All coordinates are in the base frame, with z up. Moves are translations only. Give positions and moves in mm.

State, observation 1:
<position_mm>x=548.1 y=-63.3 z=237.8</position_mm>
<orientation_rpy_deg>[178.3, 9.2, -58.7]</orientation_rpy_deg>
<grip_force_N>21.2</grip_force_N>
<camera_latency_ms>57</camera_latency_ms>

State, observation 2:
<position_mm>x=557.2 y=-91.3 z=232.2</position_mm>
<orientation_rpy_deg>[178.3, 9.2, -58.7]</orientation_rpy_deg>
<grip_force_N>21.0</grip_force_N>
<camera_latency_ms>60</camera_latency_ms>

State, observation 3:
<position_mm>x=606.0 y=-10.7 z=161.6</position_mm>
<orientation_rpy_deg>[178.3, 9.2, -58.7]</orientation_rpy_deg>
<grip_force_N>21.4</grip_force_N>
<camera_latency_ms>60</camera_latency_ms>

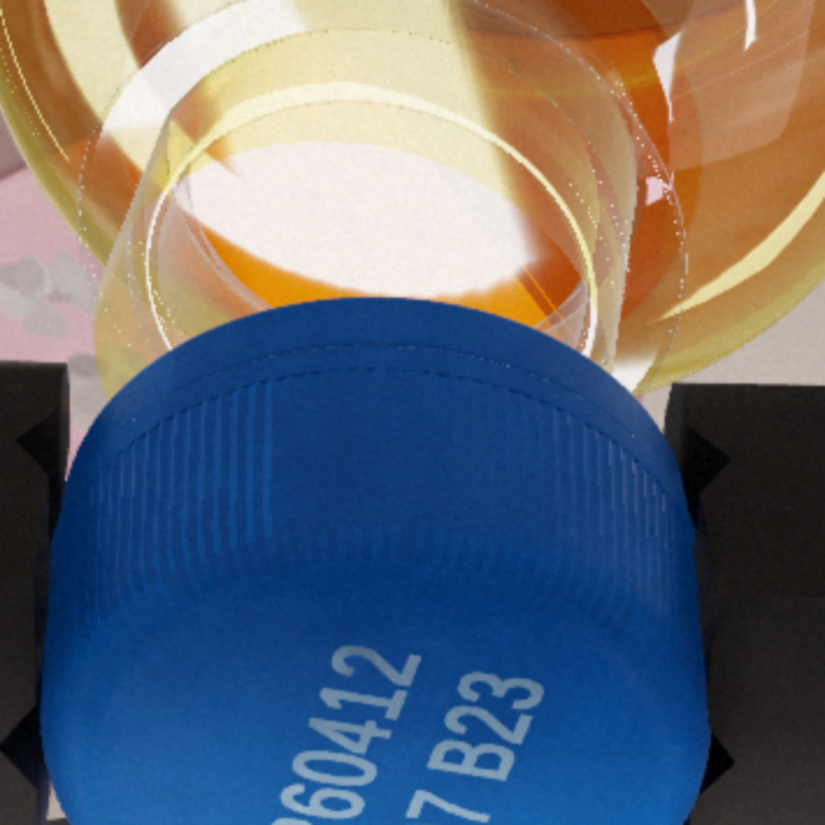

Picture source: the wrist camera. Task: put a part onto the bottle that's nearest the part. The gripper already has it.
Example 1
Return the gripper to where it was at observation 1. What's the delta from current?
x=-57.9 y=-52.6 z=76.2
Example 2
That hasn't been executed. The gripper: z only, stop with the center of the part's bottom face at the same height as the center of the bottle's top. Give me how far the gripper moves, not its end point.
x=0.0 y=0.0 z=-17.6
